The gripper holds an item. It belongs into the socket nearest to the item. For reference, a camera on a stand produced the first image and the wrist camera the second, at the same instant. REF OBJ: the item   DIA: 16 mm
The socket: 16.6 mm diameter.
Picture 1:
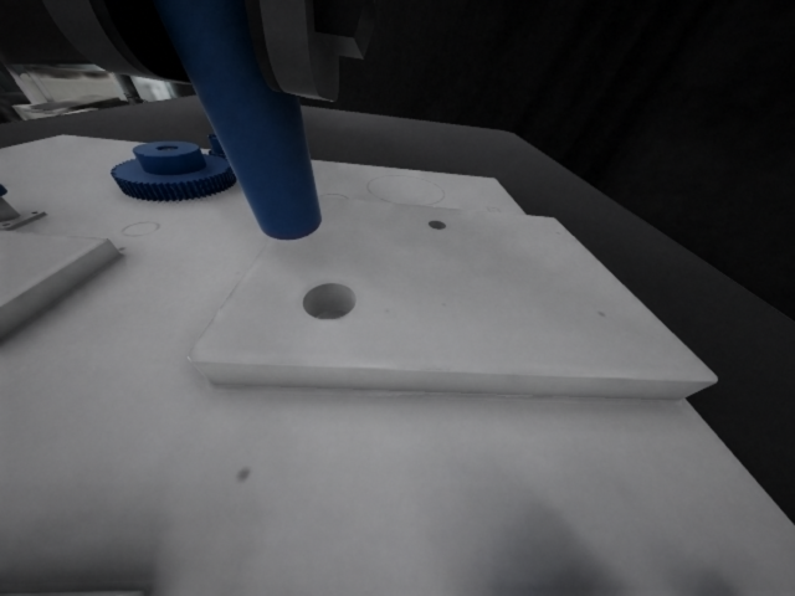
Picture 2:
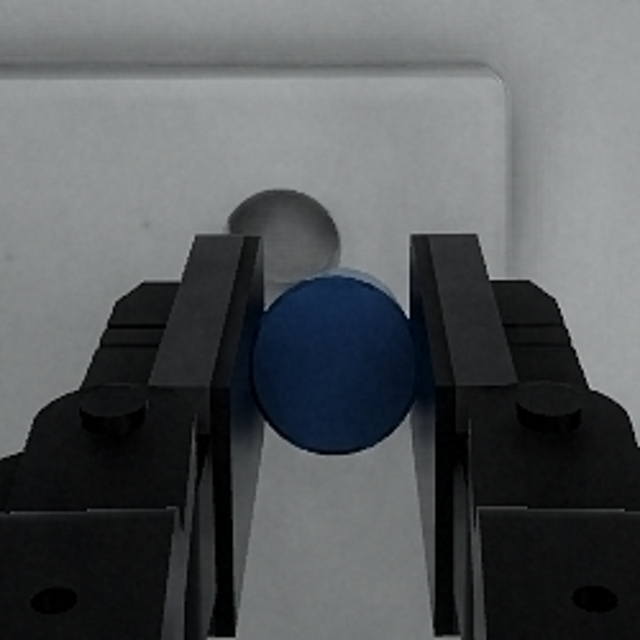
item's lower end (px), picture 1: [291, 220]
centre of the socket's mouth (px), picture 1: [330, 299]
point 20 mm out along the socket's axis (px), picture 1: [323, 247]
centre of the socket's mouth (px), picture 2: [280, 249]
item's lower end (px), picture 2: [342, 333]
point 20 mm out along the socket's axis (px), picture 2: [272, 286]
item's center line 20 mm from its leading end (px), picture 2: [339, 344]
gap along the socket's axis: 24.8 mm
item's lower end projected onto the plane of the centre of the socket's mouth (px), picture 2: [343, 282]
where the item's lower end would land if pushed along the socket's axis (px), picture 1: [306, 288]
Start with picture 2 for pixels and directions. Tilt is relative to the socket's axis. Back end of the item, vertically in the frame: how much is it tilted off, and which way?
13°, up
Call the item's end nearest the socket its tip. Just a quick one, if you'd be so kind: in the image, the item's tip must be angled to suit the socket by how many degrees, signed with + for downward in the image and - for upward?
-13°
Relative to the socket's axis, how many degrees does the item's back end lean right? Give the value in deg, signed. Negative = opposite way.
0
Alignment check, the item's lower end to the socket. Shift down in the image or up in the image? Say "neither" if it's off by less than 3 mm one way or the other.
up
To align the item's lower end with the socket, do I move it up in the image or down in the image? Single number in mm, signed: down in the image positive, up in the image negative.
-4.7
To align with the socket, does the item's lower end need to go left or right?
left
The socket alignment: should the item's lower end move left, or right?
left
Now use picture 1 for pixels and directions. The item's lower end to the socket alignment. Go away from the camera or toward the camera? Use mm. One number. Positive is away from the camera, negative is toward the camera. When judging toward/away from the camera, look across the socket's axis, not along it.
-7.4
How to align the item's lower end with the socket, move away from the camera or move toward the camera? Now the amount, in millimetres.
7.4 mm toward
